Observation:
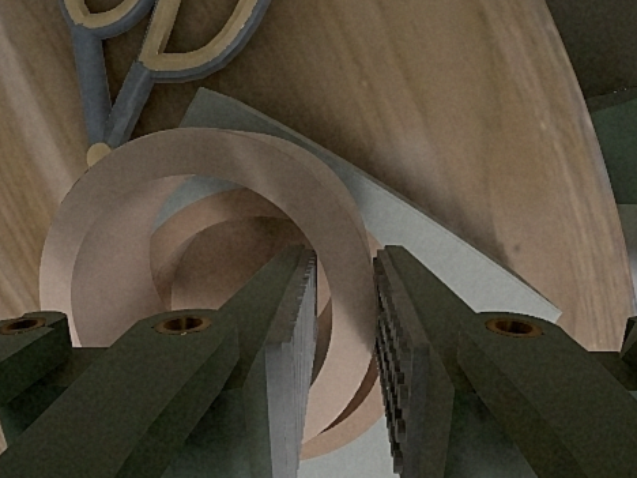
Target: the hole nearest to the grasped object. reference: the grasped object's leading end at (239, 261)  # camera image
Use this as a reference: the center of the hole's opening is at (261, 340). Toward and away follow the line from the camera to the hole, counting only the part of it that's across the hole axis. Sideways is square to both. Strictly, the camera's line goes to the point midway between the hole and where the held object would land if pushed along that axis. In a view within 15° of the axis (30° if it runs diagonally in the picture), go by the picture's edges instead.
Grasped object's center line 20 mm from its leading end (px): (224, 278)
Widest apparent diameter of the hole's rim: 244 px
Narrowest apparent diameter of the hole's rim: 223 px
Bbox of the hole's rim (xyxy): [144, 216, 386, 443]
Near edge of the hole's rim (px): (323, 233)
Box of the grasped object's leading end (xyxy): [122, 132, 368, 376]
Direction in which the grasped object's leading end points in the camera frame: [0.03, -0.40, 0.92]
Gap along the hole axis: 2 mm
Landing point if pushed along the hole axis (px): (240, 260)
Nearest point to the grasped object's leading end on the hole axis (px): (260, 342)
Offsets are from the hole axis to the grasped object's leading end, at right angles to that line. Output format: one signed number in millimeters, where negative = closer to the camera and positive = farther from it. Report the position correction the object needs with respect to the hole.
21
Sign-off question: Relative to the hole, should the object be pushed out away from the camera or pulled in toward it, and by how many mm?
Out away from the camera, 21 mm
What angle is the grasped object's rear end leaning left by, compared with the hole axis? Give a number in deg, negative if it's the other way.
1
